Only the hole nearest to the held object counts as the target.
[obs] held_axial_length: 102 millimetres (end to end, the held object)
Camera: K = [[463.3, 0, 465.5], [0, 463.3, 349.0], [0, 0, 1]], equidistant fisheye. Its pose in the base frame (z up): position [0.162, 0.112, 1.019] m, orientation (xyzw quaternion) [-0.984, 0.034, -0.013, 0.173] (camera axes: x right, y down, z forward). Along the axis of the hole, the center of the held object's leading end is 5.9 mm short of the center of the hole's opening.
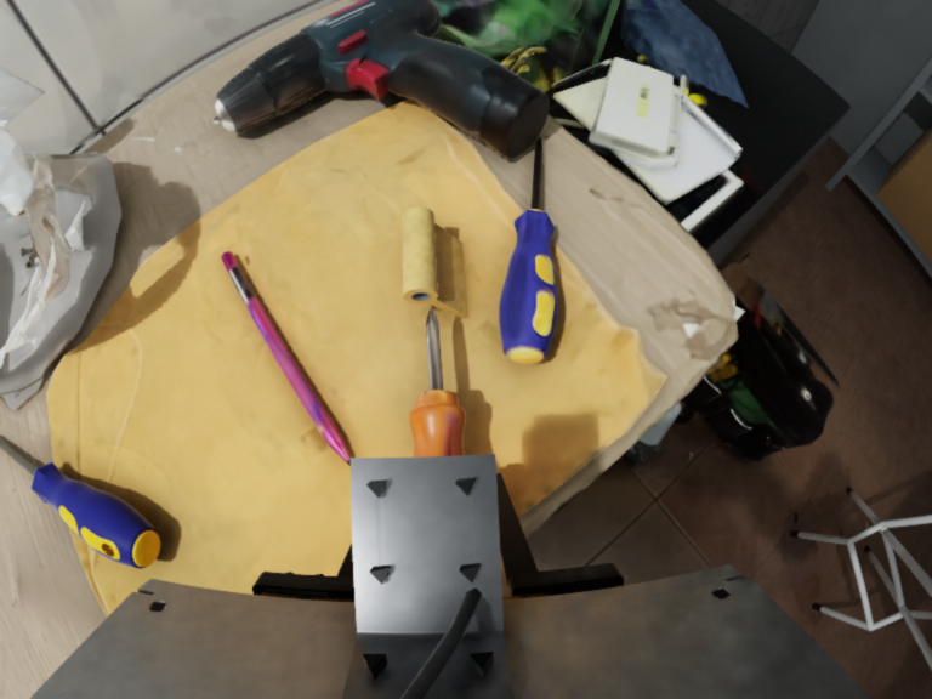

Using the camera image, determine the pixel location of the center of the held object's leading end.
(431, 308)
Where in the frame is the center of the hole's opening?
(420, 296)
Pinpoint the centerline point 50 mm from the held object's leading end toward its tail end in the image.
(436, 419)
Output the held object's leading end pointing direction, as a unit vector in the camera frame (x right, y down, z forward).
[-0.06, -0.94, 0.35]
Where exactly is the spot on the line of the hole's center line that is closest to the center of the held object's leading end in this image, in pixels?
(421, 308)
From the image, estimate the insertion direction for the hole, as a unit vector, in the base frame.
[0.00, 1.00, 0.00]
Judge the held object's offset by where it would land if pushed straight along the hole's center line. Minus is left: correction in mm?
-4.7 mm
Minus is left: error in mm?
4.7 mm
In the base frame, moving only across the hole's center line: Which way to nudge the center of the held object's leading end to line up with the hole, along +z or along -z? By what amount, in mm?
+z, 0.4 mm
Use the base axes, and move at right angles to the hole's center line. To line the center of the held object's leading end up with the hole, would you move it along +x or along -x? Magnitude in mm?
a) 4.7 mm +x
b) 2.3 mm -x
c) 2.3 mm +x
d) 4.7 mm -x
d
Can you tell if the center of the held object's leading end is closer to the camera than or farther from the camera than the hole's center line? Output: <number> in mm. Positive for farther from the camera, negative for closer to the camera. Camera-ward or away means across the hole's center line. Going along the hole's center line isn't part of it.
+0.1
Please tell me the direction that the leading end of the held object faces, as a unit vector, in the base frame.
[0.01, 1.00, -0.01]
